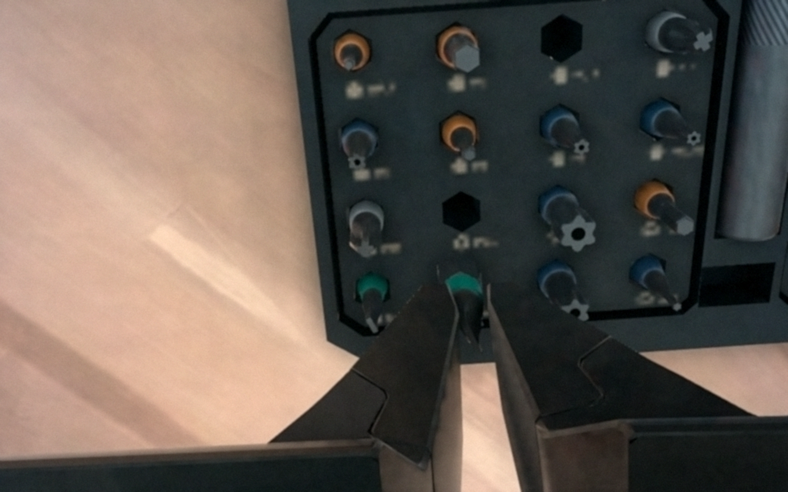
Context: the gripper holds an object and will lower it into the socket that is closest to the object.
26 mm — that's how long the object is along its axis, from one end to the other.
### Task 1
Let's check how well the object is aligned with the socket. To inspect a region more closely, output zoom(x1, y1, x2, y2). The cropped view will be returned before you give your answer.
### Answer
zoom(310, 130, 580, 400)
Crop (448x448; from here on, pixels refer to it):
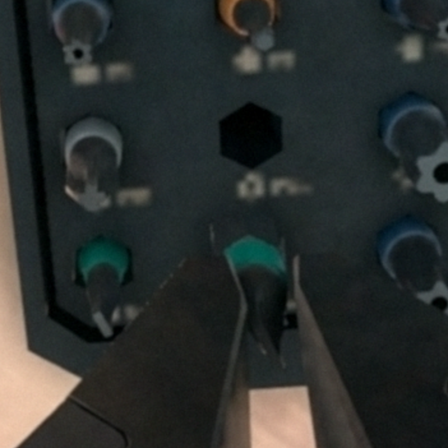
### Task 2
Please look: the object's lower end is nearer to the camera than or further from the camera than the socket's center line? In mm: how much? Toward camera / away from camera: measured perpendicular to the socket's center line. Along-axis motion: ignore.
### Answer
5 mm further
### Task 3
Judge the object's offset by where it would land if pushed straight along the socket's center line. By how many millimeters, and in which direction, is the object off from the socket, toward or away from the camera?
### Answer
5 mm away from the camera
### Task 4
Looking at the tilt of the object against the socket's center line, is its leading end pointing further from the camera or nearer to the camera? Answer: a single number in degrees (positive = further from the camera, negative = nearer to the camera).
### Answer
4
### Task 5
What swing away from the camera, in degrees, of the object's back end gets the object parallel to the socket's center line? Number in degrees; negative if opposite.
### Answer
4
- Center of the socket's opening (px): [250, 135]
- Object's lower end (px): [241, 234]
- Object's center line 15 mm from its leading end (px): [255, 293]
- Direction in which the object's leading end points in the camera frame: [0.00, -0.33, 0.95]
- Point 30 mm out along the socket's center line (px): [288, 250]
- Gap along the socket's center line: 13 mm
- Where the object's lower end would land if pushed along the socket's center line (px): [229, 185]
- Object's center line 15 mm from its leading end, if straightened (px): [258, 303]
